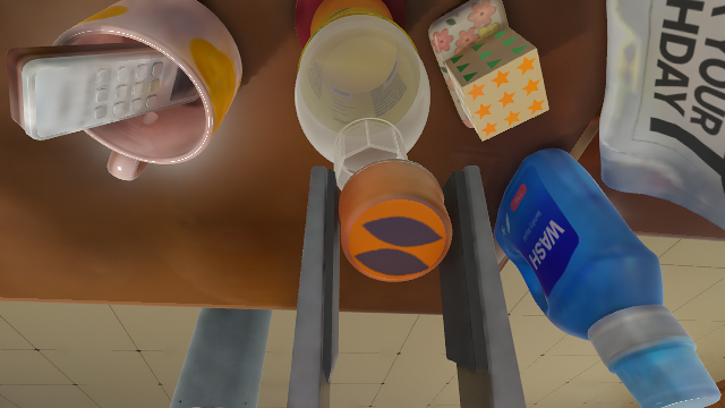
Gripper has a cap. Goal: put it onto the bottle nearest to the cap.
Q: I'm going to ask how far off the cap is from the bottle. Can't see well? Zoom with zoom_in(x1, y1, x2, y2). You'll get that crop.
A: zoom_in(290, 80, 500, 290)
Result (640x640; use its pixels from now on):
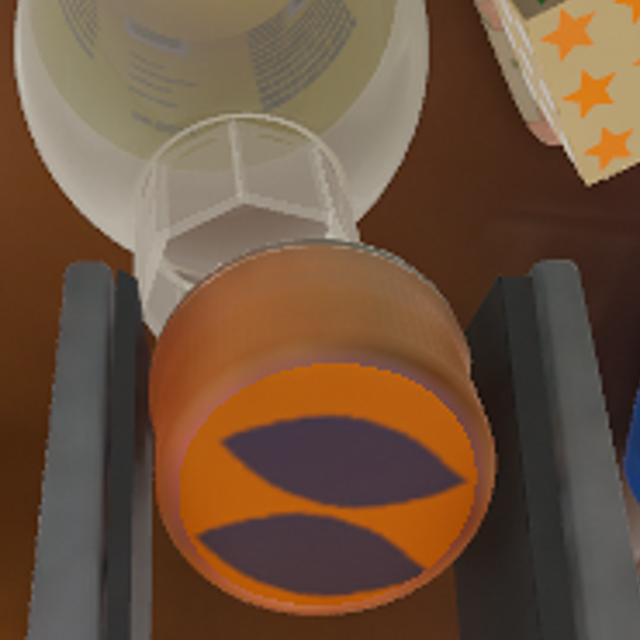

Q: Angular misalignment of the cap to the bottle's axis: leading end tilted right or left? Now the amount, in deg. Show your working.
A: Leading end at (307,383)
10 mm back along its center line: (316,433)
If it were straight, that would be at (319,451)
The difference has a component of 1.0 px left
At about 10.05 px/mm, that's 1.0 / 10.05 = 0.1 mm
Its back end leans asin(0.1 / 10) = 1° that way, so its leading end points right
So: Right, 1°

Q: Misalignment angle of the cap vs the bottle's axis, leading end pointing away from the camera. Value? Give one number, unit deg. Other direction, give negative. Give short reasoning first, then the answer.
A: Leading end at (307,383)
10 mm back along its center line: (316,433)
If it were straight, that would be at (319,451)
The difference has a component of 15.6 px closer to the camera
At about 6.83 px/mm, that's 15.6 / 6.83 = 2.3 mm
Its back end leans asin(2.3 / 10) = 13° that way, so its leading end points farther from the camera
So: 13

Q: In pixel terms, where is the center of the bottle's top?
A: (252,293)

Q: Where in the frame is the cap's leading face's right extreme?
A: (465,359)

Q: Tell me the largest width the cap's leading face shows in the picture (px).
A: 316 px

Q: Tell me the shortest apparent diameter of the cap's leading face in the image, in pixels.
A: 271 px

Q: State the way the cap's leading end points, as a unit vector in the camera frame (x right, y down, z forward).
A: [-0.01, -0.50, 0.87]

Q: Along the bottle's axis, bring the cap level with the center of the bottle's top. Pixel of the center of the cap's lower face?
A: (290,288)
